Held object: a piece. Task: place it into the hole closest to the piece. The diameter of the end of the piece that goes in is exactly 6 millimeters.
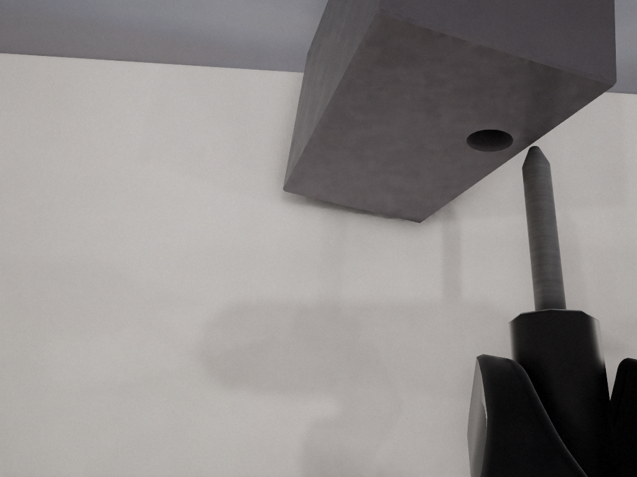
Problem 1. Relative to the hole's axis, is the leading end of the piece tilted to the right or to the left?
left

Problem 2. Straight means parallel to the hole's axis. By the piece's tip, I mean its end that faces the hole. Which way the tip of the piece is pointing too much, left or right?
It points too much to the left.

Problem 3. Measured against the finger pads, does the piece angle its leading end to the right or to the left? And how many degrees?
right, 1°

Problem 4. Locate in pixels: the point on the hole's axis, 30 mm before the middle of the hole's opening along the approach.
(482, 264)

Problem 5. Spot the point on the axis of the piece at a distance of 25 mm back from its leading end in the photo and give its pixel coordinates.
(544, 249)

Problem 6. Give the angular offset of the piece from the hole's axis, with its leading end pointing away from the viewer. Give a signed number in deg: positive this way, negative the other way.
2

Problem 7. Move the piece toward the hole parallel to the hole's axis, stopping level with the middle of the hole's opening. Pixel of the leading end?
(534, 145)

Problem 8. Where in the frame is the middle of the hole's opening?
(489, 141)

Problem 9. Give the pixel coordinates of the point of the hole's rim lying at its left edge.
(466, 141)

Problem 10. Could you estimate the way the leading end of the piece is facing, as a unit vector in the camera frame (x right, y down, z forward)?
[0.05, -0.93, 0.37]

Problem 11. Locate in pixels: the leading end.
(534, 147)

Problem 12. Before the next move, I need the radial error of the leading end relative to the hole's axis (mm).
10.1 mm
